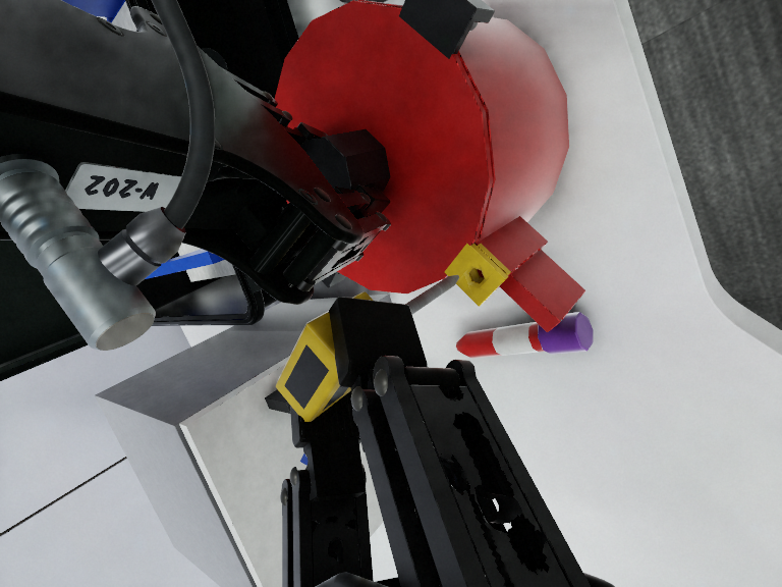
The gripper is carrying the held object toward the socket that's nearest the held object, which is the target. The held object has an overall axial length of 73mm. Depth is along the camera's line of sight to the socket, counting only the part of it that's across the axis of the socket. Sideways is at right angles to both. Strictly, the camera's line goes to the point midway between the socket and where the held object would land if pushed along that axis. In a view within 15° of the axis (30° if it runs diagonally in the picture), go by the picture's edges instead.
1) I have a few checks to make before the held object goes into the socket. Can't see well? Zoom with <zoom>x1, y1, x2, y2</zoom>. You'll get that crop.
<zoom>400, 190, 510, 300</zoom>
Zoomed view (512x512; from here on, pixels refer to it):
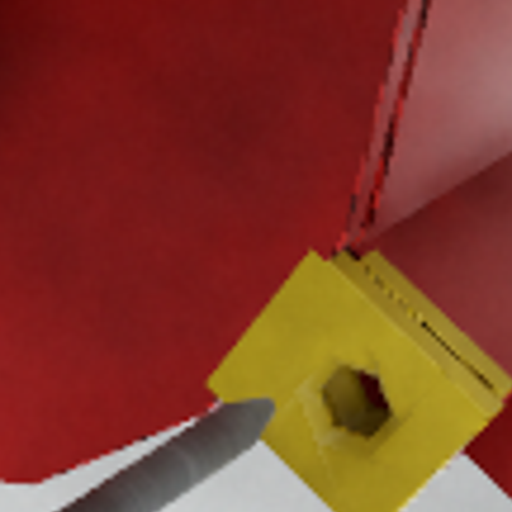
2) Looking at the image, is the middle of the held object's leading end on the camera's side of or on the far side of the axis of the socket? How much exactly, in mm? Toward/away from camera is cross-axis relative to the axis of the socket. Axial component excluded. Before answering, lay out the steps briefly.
Leading end at (268, 405), socket at (347, 407)
Gap along the axis ≈ 14.3 mm
Pushed straight in, it lands at (358, 343)
Its miss has a component of 46.4 px towards the camera
Scale that way ≈ 10.08 px/mm
Offset = 46.4 / 10.08 = 4.6 mm
=> 4.6 mm to the camera's side
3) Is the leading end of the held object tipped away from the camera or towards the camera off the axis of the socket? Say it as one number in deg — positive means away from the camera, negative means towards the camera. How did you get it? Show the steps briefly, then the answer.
If it were straight, the held object would be seen about 38° from end-on
It's seen about 37° from end-on
Its tail end leans 38 - 37 = 1° towards the camera, so its leading end points away from the camera
=> +1
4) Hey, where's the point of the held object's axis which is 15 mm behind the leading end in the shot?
(163, 475)
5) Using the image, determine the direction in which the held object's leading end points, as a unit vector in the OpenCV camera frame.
[0.61, -0.36, 0.71]
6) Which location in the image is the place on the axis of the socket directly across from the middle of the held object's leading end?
(259, 472)
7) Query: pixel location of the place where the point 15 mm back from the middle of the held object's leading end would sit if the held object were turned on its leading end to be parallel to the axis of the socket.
(162, 478)
